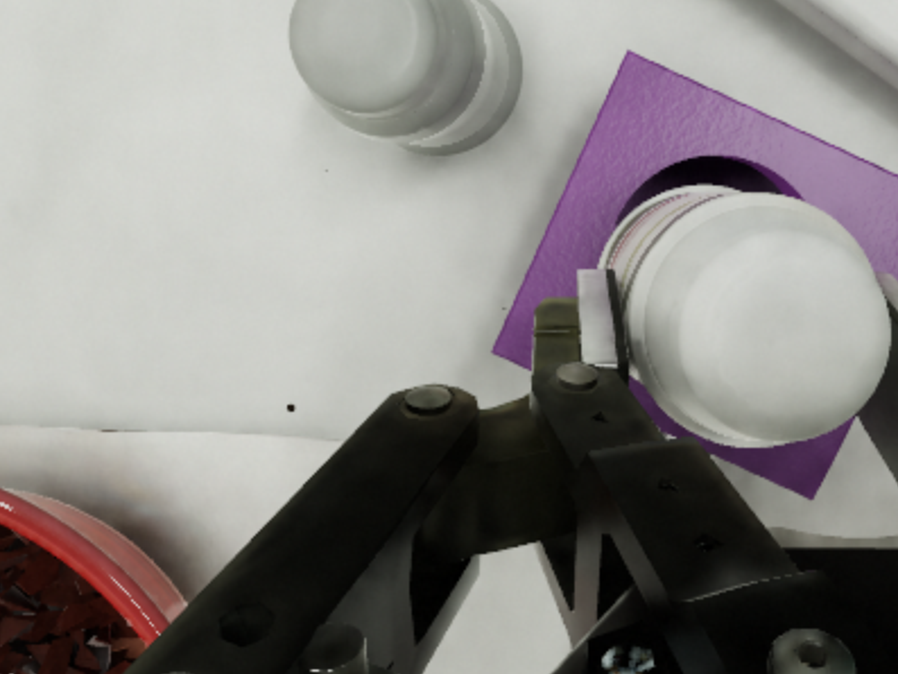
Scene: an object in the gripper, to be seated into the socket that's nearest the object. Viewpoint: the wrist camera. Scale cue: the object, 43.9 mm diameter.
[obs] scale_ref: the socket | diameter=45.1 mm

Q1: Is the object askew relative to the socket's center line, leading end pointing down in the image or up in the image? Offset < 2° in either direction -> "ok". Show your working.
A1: Leading end at (701, 293)
50 mm back along its center line: (755, 321)
If it were straight, that would be at (720, 337)
The difference has a component of 15.9 px up in the image
At about 6.45 px/mm, that's 15.9 / 6.45 = 2.5 mm
Its back end leans asin(2.5 / 50) = 3° that way, so its leading end points down in the image
Answer: down
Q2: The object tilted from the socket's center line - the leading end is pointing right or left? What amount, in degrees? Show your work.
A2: Leading end at (701, 293)
50 mm back along its center line: (755, 321)
If it were straight, that would be at (720, 337)
The difference has a component of 35.2 px right
At about 6.59 px/mm, that's 35.2 / 6.59 = 5.3 mm
Its back end leans asin(5.3 / 50) = 6° that way, so its leading end points left
Answer: left, 6°
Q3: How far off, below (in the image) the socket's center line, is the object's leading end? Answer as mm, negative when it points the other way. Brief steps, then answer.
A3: Leading end at (701, 293), socket at (714, 263)
Gap along the axis ≈ 6.6 mm
Pushed straight in, it lands at (699, 288)
Its miss has a component of 25.9 px down in the image
Scale that way ≈ 4.71 px/mm
Offset = 25.9 / 4.71 = 5.5 mm
Answer: 5.5
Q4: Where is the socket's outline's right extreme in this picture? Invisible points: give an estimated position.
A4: (823, 263)
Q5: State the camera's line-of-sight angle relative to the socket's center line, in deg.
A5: 7°
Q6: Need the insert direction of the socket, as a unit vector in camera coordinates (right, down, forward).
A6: [0.05, -0.13, 0.99]
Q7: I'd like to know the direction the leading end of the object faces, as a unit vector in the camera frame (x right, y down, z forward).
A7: [-0.05, -0.08, 1.00]
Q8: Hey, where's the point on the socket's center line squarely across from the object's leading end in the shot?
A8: (717, 266)
